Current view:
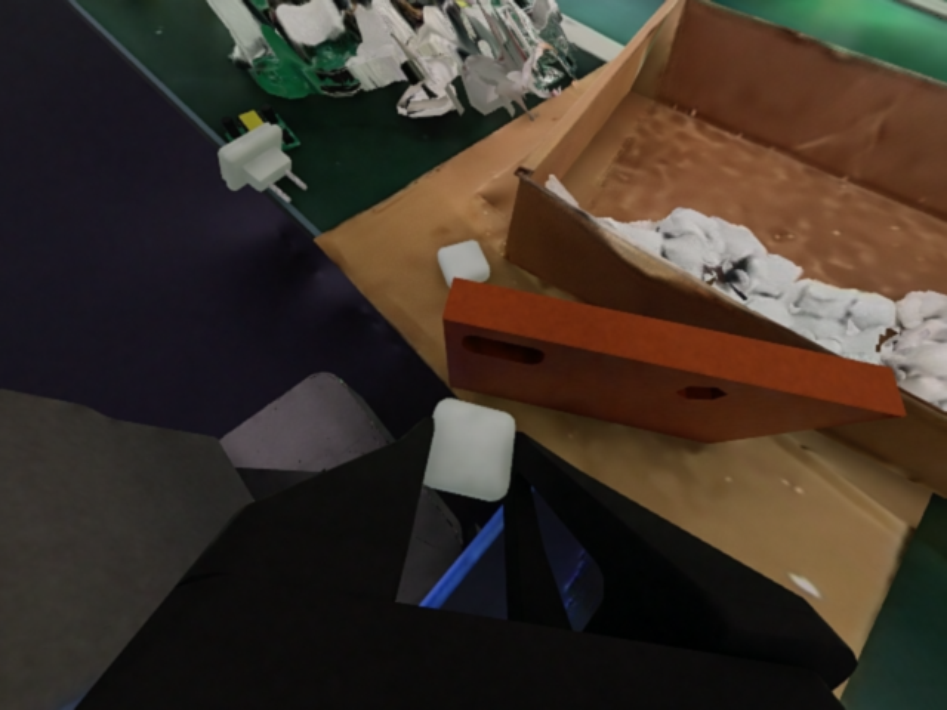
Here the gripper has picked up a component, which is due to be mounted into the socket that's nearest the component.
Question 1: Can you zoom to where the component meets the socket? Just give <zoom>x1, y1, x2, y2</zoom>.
<zoom>360, 290, 590, 520</zoom>
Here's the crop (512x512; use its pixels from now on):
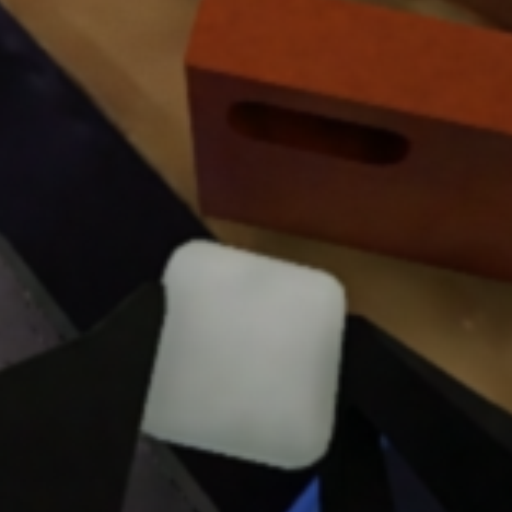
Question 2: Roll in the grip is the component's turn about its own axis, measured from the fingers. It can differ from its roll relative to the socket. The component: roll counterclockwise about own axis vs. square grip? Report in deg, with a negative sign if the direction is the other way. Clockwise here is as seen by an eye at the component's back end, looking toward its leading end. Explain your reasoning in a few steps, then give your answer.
Across its leading end, its midline runs from [183, 242] to [334, 281]
Square in the fingers, that would run from [183, 242] to [333, 282]
So it's rolled about 1° counterclockwise
So: +1
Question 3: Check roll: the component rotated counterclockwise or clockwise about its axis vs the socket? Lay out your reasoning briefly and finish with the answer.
Across its leading end, its midline runs from [183, 242] to [334, 281]
Matched to the socket, that would run from [182, 247] to [337, 277]
So it's rolled about 9° clockwise
So: Clockwise
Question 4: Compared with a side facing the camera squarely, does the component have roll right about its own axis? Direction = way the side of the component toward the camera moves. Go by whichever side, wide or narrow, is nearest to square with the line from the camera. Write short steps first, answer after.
Across its leading end, its midline runs from [183, 242] to [334, 281]
Square to the camera, that would run from [182, 247] to [337, 277]
So it's rolled about 9° right
So: Yes
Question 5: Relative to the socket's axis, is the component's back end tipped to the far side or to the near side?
Near side
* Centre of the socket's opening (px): [316, 135]
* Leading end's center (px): [259, 262]
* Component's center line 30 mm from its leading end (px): [224, 451]
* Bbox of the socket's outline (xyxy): [226, 100, 411, 165]
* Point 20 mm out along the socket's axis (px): [295, 243]
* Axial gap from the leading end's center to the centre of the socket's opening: 23.6 mm
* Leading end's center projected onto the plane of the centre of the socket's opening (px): [286, 136]
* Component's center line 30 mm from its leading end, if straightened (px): [218, 452]
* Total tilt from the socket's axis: 11 degrees
